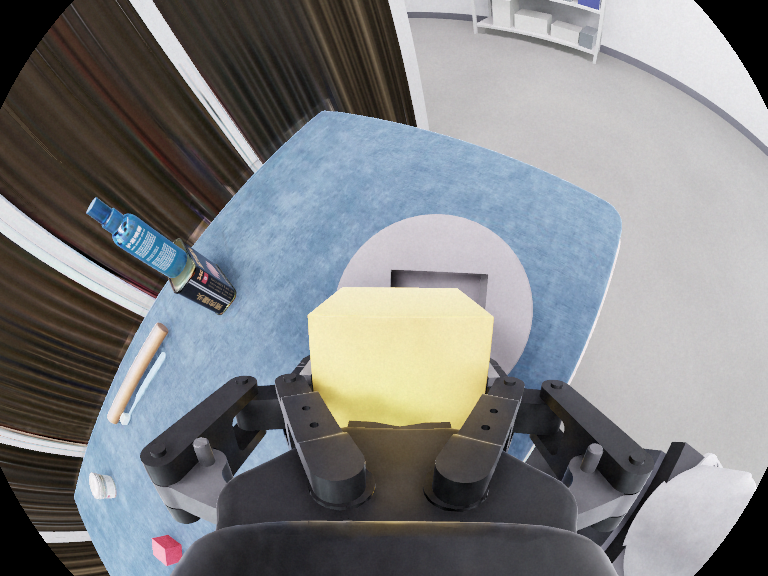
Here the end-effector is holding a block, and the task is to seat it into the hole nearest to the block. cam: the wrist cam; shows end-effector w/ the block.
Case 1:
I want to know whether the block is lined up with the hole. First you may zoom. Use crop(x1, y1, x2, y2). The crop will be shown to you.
crop(200, 180, 510, 490)
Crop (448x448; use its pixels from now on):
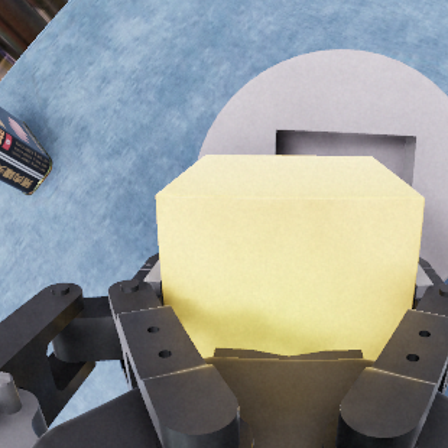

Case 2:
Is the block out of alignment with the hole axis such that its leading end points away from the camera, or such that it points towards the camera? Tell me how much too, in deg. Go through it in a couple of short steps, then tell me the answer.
If it were straight, the block would be seen about 19° from end-on
It's seen about 20° from end-on
Its back end leans 20 - 19 = 1° away from the camera, so its leading end points towards the camera
Final answer: Towards, 1 degree

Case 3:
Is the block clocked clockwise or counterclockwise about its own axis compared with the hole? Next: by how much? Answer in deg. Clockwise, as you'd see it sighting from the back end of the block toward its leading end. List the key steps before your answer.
Across its leading end, its midline runs from (207, 233) to (368, 235)
Matched to the hole, that would run from (207, 231) to (367, 238)
So it's rolled about 2° counterclockwise
Final answer: Counterclockwise, 2 degrees

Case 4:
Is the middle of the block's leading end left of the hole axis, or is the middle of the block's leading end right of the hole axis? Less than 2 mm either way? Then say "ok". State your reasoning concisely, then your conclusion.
Leading end at (287, 235), hole at (342, 203)
Gap along the axis ≈ 31.4 mm
Pushed straight in, it lands at (288, 215)
Its miss has a component of 56.3 px left
Scale that way ≈ 2.01 px/mm
Offset = 56.3 / 2.01 = 28.0 mm
Final answer: Left
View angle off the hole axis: 16 degrees
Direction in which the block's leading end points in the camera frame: [0.05, -0.15, 0.99]
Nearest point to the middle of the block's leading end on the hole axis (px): (352, 221)
